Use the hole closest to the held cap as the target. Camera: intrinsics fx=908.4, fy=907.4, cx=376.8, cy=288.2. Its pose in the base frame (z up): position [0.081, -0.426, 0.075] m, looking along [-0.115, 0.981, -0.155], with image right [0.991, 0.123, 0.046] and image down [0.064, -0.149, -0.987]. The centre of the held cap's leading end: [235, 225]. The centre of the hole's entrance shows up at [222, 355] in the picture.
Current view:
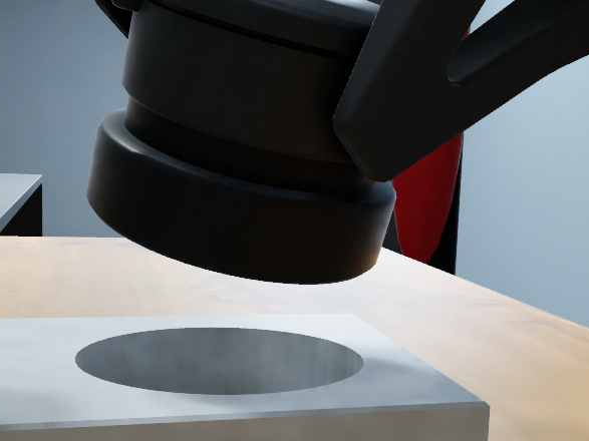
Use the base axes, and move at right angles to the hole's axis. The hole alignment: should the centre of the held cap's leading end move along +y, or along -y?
+y

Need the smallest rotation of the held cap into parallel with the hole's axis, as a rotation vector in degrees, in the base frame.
[-9, -14, 0]

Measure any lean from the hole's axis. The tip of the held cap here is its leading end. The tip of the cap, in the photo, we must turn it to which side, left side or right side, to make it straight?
right

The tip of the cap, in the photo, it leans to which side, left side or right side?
left

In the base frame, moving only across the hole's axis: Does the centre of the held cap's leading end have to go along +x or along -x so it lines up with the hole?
-x

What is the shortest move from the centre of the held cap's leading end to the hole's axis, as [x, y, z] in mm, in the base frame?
[-3.0, 4.5, 0.0]

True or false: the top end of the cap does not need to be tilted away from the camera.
False

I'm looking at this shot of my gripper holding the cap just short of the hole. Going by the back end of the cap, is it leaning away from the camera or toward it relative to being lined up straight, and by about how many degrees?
Toward the camera, 13°

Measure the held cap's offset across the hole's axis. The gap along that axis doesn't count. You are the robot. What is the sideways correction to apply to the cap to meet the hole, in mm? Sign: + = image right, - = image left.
-2 mm

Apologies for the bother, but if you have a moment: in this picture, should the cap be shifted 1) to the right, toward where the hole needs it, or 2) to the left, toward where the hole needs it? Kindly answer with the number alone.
2

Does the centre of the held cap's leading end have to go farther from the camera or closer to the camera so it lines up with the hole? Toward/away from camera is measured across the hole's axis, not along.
Farther

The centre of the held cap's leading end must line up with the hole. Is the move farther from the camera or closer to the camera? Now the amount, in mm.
5 mm farther

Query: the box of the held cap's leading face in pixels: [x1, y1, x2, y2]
[85, 175, 376, 287]

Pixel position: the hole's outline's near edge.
[220, 395]

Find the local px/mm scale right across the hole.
6.3

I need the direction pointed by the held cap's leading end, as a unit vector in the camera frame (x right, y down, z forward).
[-0.26, 0.91, 0.34]

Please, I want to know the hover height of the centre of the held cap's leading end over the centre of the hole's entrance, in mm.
22

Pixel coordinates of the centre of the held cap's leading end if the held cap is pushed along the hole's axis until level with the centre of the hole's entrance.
[232, 363]

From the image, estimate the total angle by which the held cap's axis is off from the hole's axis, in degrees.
17
